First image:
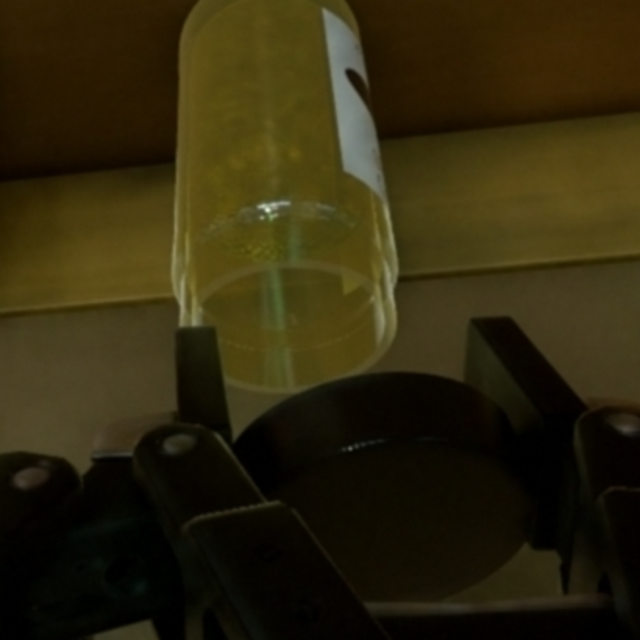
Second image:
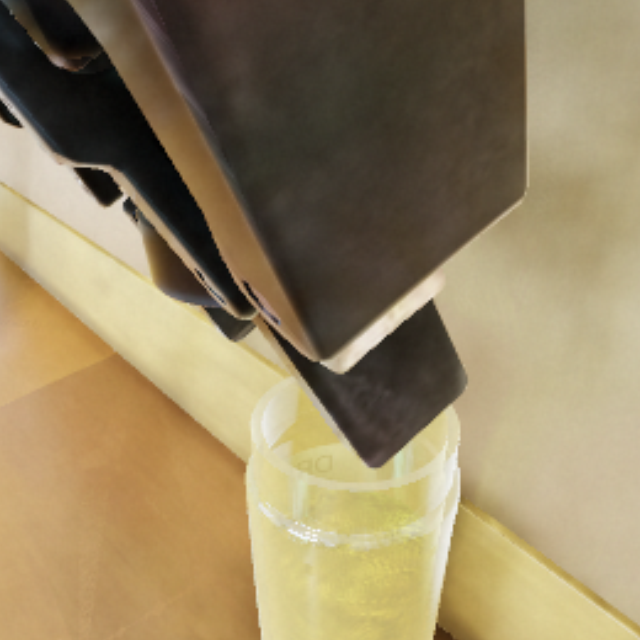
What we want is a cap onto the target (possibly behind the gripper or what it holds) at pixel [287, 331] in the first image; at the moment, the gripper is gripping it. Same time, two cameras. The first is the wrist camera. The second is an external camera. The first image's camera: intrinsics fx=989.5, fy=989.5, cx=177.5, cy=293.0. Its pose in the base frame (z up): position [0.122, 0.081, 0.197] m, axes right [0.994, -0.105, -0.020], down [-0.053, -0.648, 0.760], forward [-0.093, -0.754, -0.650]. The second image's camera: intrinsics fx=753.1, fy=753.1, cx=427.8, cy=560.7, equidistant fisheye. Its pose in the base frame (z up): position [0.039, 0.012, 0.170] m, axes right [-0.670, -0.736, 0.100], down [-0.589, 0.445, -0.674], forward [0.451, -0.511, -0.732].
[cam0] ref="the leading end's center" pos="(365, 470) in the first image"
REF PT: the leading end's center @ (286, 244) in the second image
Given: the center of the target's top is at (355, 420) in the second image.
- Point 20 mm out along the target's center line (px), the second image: (360, 326)
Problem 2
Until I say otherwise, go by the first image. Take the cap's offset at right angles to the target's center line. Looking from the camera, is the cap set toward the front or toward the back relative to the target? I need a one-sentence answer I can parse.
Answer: It is set toward the front.
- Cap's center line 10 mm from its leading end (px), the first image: (380, 527)
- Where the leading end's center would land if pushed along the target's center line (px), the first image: (345, 299)
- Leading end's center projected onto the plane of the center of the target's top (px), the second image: (287, 409)
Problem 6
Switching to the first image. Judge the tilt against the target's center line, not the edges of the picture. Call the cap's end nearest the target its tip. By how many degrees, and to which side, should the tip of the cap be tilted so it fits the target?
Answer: 6° to the right
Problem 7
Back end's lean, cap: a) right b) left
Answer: a
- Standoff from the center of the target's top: 33.4 mm
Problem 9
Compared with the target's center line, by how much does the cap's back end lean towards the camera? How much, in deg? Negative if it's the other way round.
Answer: 6
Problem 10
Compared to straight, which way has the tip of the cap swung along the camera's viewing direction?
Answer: Away from the camera
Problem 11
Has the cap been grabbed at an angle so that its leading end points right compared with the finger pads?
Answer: No
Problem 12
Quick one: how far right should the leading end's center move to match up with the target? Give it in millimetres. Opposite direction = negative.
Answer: -10.6
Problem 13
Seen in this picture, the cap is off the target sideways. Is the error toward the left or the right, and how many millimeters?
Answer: Toward the right, 10.6 mm
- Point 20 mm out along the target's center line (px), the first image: (293, 426)
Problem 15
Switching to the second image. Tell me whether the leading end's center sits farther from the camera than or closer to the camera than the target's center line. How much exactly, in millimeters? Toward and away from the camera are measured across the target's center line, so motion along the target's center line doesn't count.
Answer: 3.3 mm farther
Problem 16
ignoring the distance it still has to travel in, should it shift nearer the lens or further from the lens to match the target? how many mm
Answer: nearer the lens, 3.3 mm
